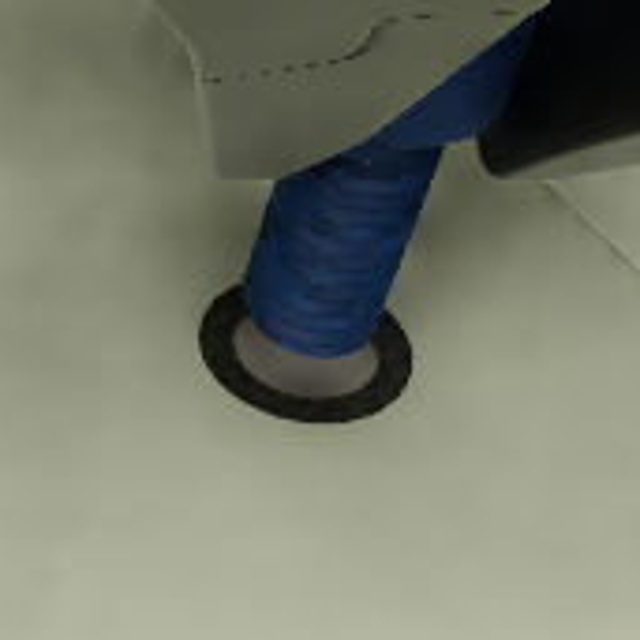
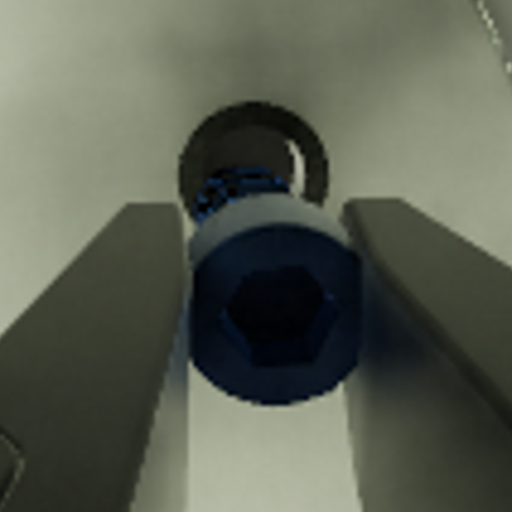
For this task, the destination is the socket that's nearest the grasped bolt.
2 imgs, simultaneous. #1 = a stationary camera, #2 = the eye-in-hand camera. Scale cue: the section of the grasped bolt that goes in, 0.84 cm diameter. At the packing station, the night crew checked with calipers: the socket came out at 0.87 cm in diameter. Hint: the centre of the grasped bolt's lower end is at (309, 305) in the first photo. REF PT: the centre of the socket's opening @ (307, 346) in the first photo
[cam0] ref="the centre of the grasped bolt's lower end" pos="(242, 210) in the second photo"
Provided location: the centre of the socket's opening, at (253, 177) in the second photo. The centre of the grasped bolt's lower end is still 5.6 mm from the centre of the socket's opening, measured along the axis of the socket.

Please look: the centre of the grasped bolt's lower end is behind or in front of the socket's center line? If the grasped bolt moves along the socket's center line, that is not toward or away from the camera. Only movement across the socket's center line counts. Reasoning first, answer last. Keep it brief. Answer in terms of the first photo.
Leading end at (309, 305), socket at (307, 346)
Gap along the axis ≈ 5.6 mm
Pushed straight in, it lands at (294, 372)
Its miss has a component of 27.6 px toward the viewer
Scale that way ≈ 11.35 px/mm
Offset = 27.6 / 11.35 = 2.4 mm
=> in front
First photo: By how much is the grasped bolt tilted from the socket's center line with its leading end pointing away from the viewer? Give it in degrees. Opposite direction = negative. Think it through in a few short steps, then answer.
If it were straight, the grasped bolt would be seen about 48° from end-on
It's seen about 42° from end-on
Its tail end leans 48 - 42 = 6° toward the viewer, so its leading end points away from the viewer
=> 6
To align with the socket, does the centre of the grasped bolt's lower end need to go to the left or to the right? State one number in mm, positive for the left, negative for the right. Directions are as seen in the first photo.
-0.4
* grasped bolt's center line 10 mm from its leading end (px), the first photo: (346, 193)
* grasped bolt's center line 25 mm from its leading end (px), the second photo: (270, 297)
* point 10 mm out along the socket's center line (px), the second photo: (261, 190)
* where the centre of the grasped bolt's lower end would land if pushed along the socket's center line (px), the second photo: (239, 202)
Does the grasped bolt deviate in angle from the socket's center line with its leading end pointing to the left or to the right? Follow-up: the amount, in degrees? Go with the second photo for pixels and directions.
left, 1°
